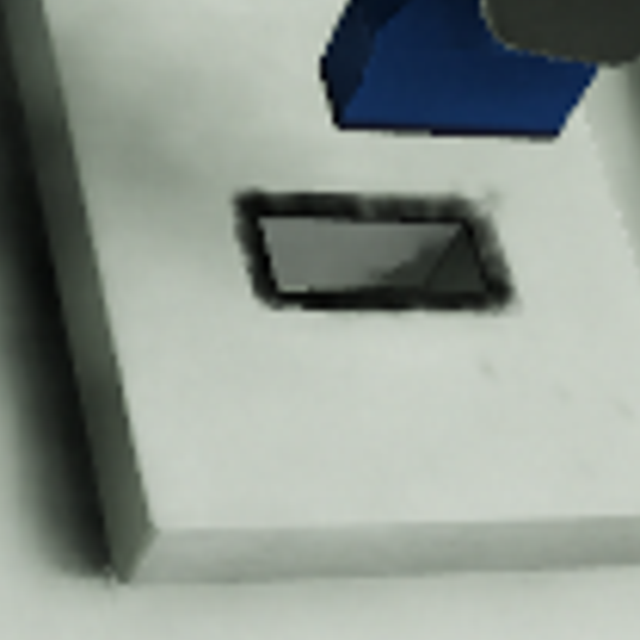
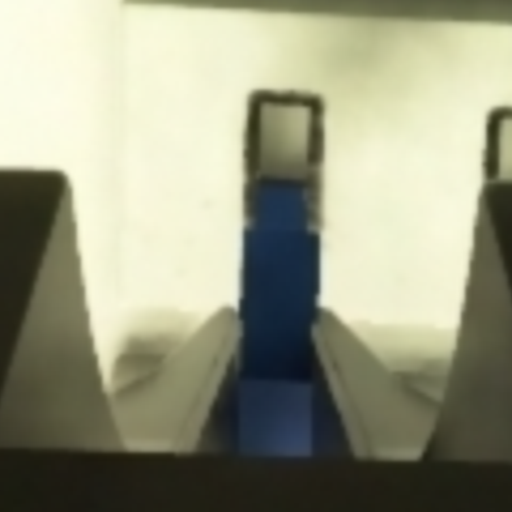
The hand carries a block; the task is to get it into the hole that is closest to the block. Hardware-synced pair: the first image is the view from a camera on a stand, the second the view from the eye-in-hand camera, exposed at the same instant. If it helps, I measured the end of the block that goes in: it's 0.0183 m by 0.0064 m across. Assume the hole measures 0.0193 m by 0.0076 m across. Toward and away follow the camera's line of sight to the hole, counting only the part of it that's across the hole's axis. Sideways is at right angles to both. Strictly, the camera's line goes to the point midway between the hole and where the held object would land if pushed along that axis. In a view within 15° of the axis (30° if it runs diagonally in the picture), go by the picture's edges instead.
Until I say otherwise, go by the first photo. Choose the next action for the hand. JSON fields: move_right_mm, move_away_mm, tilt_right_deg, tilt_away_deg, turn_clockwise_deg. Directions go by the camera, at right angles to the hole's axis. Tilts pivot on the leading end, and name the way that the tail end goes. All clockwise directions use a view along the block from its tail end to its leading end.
{"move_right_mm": 1.9, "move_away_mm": 1.5, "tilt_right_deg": 2, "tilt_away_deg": 0, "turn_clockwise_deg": -1}

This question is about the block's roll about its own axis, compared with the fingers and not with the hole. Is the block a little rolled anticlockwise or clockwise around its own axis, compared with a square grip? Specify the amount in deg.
2.0° clockwise

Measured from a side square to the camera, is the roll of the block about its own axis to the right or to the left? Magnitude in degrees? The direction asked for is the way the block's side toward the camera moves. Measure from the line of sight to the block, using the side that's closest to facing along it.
35.3° right

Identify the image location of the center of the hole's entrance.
(376, 253)

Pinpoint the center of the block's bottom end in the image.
(438, 103)

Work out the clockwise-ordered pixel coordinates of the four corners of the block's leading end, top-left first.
(316, 64), (534, 77), (556, 141), (335, 131)

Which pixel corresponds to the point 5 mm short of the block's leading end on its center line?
(461, 59)

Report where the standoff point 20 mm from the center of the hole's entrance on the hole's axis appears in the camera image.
(471, 96)

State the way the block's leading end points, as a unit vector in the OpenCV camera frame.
[-0.34, 0.57, 0.74]

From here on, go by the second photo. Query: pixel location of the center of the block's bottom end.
(279, 245)

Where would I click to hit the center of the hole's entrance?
(283, 164)

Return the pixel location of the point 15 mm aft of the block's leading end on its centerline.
(277, 336)

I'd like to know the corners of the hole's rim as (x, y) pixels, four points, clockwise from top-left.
(259, 103), (310, 106), (306, 225), (256, 222)

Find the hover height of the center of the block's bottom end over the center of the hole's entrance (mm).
19.0

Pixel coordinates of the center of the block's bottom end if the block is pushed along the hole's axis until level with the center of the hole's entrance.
(283, 149)

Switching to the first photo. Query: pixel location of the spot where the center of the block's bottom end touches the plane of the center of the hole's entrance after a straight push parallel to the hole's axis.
(349, 252)
